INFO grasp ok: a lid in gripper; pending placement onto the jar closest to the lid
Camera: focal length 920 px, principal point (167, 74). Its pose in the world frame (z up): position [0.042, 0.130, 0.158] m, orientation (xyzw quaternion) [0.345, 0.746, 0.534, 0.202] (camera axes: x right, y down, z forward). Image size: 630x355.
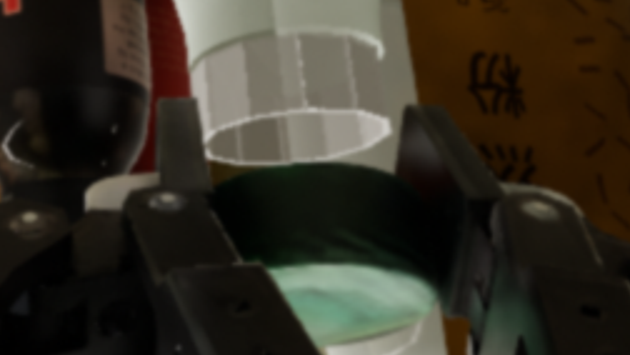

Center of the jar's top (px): (293, 139)
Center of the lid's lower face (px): (304, 216)
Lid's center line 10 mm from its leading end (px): (309, 269)
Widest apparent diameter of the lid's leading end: 236 px
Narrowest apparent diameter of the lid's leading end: 103 px
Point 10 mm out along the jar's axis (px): (300, 192)
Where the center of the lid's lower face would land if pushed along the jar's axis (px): (294, 134)
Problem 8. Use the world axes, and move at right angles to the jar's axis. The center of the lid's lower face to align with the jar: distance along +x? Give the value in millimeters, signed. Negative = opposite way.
2.2
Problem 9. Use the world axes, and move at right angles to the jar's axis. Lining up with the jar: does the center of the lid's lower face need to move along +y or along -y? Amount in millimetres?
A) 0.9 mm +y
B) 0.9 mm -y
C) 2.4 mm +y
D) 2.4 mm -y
C
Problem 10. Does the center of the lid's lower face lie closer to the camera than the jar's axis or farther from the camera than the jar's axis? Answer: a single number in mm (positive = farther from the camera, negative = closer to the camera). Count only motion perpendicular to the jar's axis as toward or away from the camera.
-3.2
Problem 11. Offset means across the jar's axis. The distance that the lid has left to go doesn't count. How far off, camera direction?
3.2 mm too close to the camera.
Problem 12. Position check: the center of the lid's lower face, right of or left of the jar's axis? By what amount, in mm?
0.3 mm right
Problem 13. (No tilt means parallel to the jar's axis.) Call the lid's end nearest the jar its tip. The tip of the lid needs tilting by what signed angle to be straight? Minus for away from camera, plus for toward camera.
+14°
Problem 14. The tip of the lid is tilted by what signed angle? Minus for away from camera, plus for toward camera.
-14°
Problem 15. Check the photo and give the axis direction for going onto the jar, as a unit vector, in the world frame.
[0.00, 0.00, -1.00]
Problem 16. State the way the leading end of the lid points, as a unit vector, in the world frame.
[0.13, 0.21, -0.97]
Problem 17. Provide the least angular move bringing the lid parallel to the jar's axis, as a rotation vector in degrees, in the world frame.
[-12, 8, 0]
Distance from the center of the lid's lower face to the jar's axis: 3.2 mm
